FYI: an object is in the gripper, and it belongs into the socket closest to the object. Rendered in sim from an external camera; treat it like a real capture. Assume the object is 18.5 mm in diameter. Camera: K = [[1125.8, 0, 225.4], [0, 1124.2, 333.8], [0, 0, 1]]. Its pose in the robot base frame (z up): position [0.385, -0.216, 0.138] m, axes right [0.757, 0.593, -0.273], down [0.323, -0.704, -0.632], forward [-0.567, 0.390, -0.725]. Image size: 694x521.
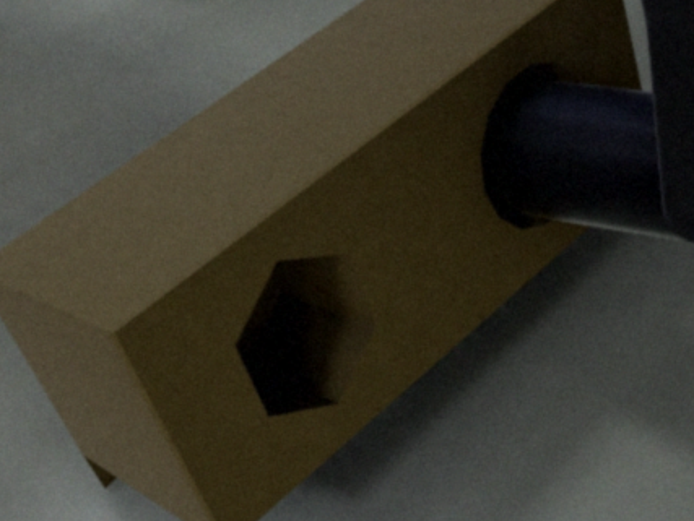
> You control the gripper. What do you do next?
It's lined up and straight, so guide it straight in.
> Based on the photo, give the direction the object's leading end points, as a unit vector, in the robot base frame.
[-0.95, 0.14, -0.26]
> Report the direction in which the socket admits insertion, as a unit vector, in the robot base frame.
[-0.95, 0.13, -0.27]
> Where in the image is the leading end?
(539, 148)
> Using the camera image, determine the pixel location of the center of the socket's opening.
(538, 146)
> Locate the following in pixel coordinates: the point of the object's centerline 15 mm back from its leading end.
(632, 161)
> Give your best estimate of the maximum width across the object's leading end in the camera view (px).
135 px
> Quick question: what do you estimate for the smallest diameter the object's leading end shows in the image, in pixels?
86 px
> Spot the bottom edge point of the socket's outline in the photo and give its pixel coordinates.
(524, 229)
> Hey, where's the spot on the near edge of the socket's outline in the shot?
(482, 139)
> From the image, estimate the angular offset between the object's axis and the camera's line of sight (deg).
51 degrees
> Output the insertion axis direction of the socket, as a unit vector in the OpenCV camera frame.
[-0.57, -0.23, 0.79]
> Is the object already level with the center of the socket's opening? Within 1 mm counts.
Yes
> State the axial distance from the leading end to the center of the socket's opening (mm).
0.3 mm
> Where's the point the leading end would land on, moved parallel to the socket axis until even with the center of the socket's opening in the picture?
(537, 148)
